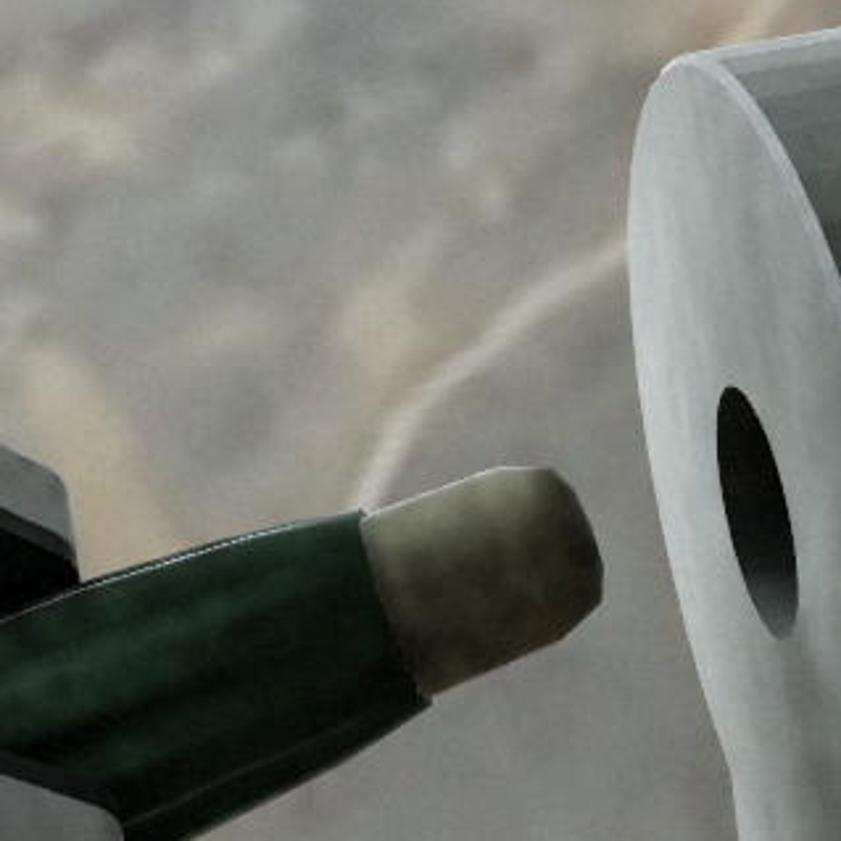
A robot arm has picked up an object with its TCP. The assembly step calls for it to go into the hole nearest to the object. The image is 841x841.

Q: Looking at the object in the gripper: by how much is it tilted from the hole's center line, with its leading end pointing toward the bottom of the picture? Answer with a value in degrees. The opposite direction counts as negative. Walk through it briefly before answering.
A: Leading end at (592, 527)
30 mm back along its center line: (110, 721)
If it were straight, that would be at (78, 646)
The difference has a component of 81.8 px toward the bottom of the picture
At about 17.7 px/mm, that's 81.8 / 17.7 = 4.6 mm
Its rear end leans asin(4.6 / 30) = 9° that way, so its leading end points toward the top of the picture
Answer: -9
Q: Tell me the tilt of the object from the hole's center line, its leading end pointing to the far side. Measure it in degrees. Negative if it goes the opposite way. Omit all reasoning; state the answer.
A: -12
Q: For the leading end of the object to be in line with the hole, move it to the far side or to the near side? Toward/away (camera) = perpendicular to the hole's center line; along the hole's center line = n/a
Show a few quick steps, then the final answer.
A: Leading end at (592, 527), hole at (755, 512)
Gap along the axis ≈ 10.4 mm
Pushed straight in, it lands at (756, 490)
Its miss has a component of 5.3 px to the near side
Scale that way ≈ 3.94 px/mm
Offset = 5.3 / 3.94 = 1.3 mm
Answer: Far side
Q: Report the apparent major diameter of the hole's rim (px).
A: 261
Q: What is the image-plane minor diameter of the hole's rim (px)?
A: 62
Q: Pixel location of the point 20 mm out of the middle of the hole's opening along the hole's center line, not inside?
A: (436, 586)
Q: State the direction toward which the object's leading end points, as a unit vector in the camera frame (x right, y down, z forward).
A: [0.93, -0.35, 0.14]
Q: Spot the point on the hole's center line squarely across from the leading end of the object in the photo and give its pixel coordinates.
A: (593, 550)
